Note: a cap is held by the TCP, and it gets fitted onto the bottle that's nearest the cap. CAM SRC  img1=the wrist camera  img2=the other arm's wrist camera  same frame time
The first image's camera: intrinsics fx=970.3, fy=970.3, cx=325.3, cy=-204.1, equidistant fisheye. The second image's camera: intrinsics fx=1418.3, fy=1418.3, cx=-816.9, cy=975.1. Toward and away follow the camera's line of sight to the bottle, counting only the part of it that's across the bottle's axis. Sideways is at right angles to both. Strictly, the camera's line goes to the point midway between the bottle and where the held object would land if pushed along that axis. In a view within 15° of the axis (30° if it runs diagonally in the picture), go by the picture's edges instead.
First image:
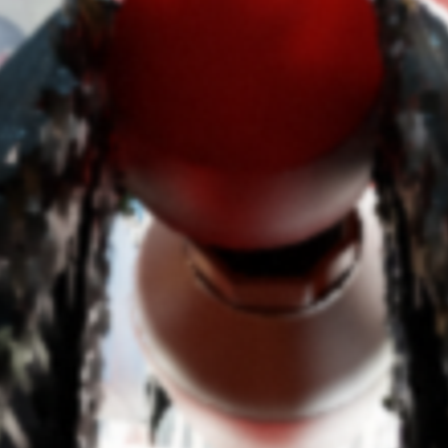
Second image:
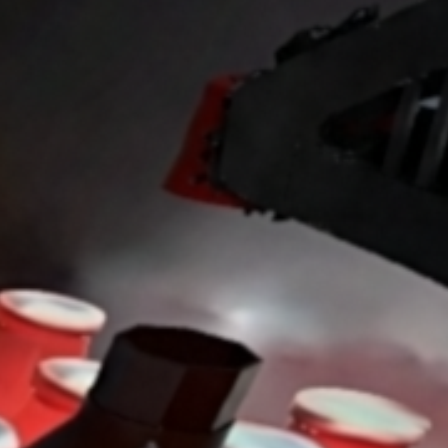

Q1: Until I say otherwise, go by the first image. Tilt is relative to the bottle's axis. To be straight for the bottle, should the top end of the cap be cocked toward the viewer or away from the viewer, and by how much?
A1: Toward the viewer, 4°
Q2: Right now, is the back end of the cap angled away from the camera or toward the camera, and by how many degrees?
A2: Away from the camera, 4 degrees
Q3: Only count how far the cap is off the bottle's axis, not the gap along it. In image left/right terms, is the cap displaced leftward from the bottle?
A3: Yes
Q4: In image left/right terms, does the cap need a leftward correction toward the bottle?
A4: No
